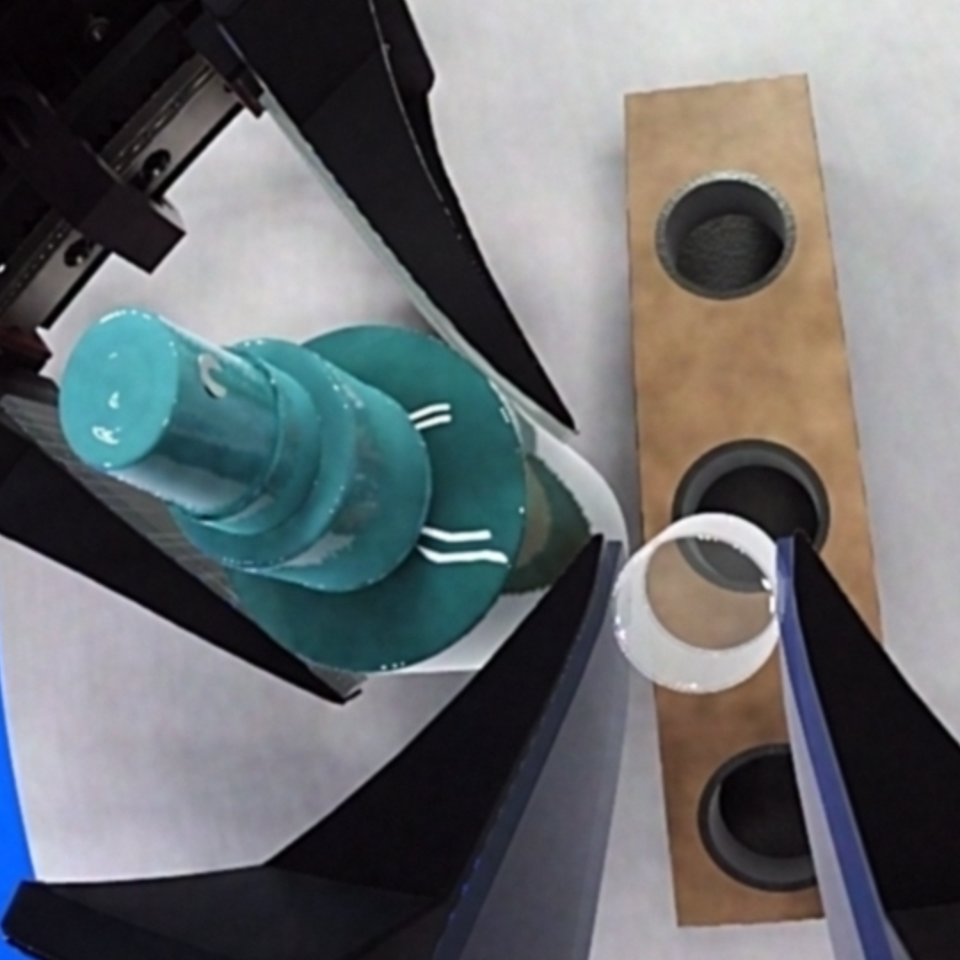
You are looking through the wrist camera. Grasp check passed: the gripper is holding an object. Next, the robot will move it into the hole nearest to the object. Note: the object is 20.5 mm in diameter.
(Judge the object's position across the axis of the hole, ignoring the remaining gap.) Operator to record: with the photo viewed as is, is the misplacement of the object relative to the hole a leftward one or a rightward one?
Leftward
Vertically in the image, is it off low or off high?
Low
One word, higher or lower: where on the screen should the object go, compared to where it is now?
higher
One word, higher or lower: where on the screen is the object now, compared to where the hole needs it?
lower
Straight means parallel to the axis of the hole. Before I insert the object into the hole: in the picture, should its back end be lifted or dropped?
Lifted
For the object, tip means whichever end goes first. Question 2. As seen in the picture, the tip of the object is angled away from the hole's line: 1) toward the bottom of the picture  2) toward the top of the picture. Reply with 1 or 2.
2
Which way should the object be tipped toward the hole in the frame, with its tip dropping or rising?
dropping
